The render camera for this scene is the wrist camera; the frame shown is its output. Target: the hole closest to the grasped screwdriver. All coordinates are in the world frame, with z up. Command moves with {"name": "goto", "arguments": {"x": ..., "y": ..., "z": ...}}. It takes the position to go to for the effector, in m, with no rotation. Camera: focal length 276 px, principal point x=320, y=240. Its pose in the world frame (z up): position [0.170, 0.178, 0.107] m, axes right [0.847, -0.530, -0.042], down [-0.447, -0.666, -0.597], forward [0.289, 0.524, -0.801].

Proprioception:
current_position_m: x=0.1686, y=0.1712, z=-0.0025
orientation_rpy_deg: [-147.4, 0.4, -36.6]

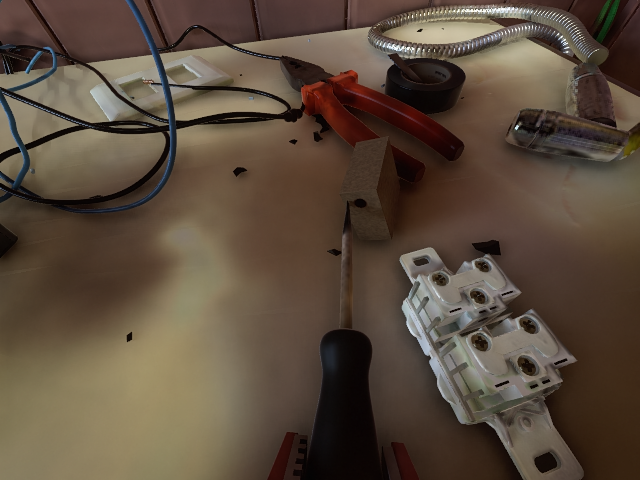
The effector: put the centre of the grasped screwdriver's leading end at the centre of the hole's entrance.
{"name": "goto", "arguments": {"x": 0.1731, "y": 0.1673, "z": -0.0020}}
